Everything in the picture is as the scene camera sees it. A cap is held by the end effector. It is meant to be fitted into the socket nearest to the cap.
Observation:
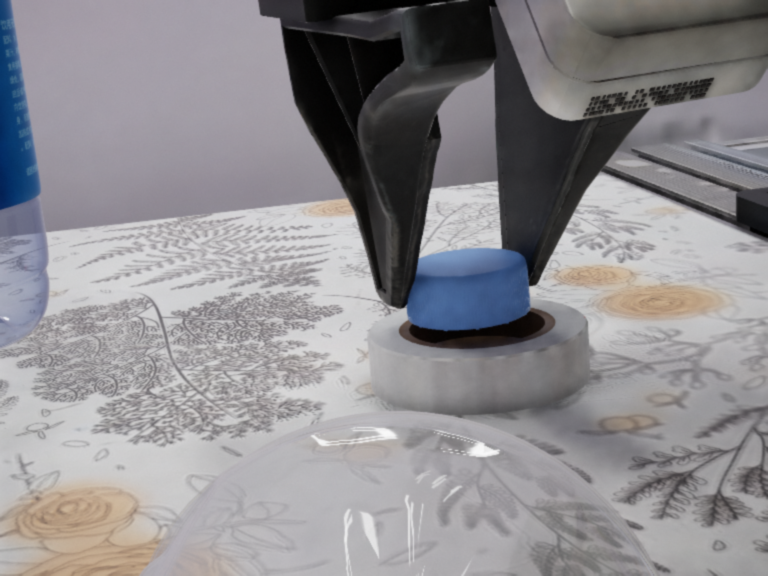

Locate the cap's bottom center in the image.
(469, 312)

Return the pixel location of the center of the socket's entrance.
(476, 325)

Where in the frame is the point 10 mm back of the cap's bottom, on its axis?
(465, 276)

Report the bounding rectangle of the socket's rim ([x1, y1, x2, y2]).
[409, 306, 544, 345]

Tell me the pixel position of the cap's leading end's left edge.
(407, 318)

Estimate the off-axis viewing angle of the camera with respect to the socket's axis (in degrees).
73.8

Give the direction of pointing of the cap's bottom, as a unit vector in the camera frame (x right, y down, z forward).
[0.10, 0.96, 0.25]

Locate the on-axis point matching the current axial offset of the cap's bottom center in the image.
(476, 313)

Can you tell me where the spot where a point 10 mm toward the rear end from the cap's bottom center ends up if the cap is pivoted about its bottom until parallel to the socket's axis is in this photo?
(466, 276)

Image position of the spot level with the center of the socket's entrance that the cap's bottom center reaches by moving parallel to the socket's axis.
(469, 324)

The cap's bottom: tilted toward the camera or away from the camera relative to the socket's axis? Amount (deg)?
0.3 degrees away

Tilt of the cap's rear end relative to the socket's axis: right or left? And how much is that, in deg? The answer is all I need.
1.5 degrees left
